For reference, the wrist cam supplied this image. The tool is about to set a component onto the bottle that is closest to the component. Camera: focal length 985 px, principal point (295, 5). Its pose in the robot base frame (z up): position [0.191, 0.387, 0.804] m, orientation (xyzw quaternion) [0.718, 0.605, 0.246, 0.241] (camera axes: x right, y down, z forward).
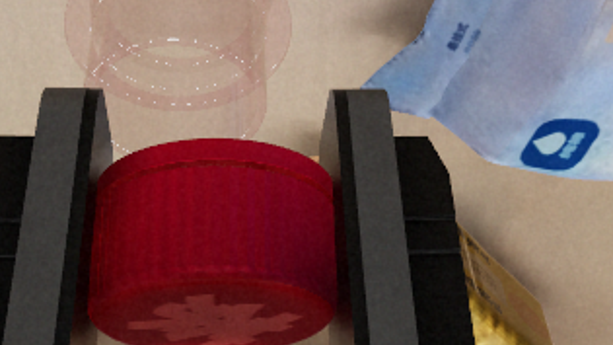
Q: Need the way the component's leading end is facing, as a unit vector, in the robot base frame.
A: [-0.25, 0.06, -0.97]

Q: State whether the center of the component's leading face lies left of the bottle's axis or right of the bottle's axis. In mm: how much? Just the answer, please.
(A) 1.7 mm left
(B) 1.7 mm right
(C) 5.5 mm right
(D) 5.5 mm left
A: C

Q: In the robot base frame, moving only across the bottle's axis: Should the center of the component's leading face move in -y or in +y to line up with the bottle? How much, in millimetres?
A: 5.3 mm -y

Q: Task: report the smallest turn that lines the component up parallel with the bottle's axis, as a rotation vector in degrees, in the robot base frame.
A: [-4, -14, 0]

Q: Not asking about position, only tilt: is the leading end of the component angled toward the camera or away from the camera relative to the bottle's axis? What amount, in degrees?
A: 15° toward

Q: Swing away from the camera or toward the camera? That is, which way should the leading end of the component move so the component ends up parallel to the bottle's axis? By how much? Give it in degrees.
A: 15° away

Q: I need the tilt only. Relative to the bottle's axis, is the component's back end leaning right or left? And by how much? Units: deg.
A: 0°

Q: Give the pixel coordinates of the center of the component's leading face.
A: (215, 191)

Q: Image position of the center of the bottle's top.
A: (175, 106)

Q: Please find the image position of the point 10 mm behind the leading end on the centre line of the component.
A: (214, 270)

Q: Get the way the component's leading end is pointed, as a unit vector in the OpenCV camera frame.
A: [-0.03, -0.82, 0.57]

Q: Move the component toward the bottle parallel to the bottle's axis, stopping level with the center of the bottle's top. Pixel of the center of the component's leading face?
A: (216, 108)
